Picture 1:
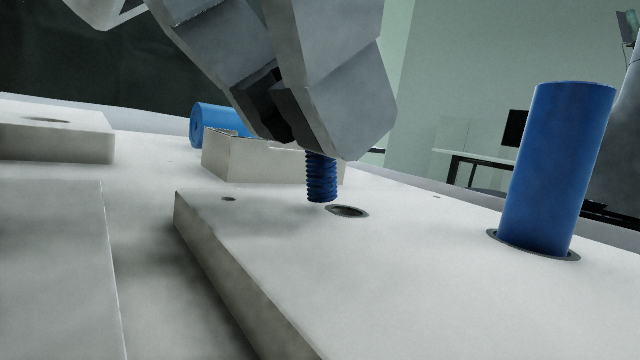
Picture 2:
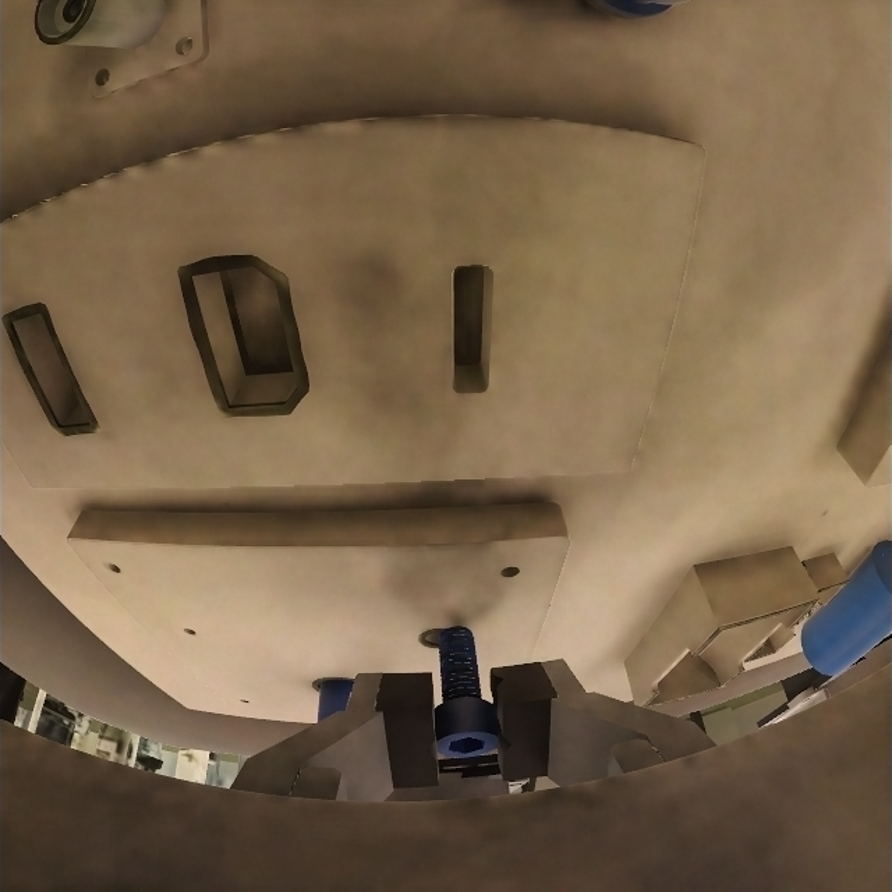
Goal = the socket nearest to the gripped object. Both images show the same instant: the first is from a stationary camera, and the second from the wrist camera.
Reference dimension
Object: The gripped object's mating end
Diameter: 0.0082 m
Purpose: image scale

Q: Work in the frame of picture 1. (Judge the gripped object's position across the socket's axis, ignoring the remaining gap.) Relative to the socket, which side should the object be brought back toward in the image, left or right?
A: Right
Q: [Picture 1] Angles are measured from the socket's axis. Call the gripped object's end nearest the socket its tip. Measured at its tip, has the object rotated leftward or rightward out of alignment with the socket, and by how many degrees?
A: Rightward, 10°
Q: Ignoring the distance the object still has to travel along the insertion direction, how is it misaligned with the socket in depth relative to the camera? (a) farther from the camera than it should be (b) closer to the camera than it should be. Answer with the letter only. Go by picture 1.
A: b
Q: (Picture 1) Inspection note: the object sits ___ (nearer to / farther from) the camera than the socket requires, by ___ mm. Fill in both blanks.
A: Nearer to, 2.3 mm
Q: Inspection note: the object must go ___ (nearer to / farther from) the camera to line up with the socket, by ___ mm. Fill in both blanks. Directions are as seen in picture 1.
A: Farther from, 2.3 mm
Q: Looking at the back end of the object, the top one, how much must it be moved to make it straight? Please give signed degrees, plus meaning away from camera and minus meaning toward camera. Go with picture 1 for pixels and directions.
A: +8°
